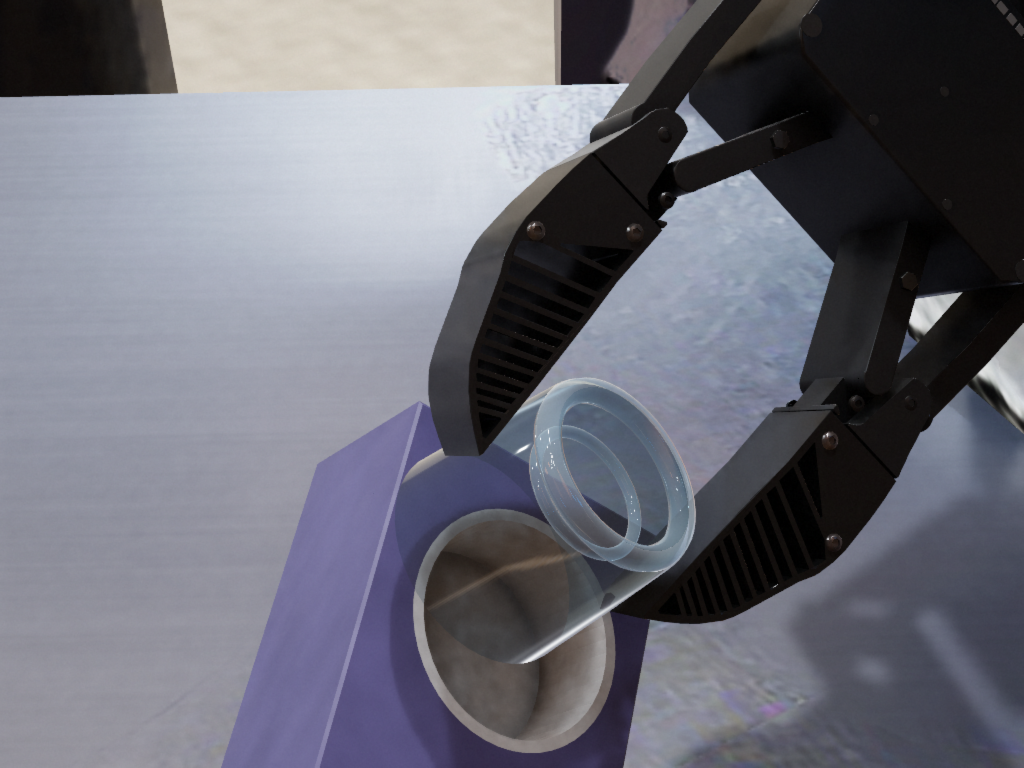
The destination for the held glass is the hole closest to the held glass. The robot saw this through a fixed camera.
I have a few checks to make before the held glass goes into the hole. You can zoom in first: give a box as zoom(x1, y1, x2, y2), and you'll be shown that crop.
zoom(110, 218, 660, 768)
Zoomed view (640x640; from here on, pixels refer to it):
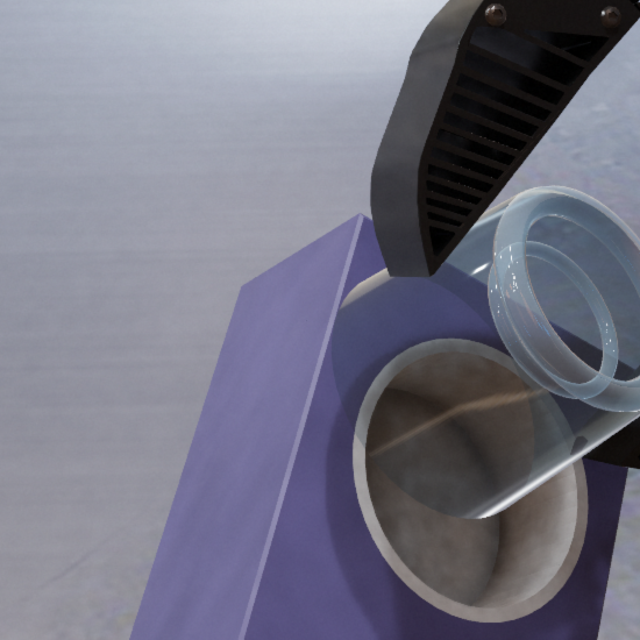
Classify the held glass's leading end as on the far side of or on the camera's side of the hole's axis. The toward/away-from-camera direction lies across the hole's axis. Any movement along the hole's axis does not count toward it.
Camera's side
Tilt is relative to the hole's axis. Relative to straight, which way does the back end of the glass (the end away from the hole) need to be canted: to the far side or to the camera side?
Camera side
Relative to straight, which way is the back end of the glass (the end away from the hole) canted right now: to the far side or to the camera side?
Far side
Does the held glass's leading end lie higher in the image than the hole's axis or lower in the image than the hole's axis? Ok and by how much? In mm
18 mm higher
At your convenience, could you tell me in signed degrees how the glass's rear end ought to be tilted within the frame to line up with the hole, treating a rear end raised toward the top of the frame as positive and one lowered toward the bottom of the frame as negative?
-6°
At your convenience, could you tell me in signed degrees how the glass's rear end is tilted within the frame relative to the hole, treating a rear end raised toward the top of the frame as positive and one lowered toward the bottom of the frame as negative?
+6°
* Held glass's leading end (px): [436, 392]
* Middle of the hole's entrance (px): [474, 477]
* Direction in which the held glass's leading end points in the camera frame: [-0.66, 0.47, 0.59]
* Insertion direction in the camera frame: [-0.58, 0.34, 0.74]
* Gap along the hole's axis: 14 mm
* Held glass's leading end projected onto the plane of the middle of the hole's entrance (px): [395, 412]
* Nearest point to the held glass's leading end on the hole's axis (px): [517, 459]
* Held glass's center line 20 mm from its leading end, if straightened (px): [499, 363]
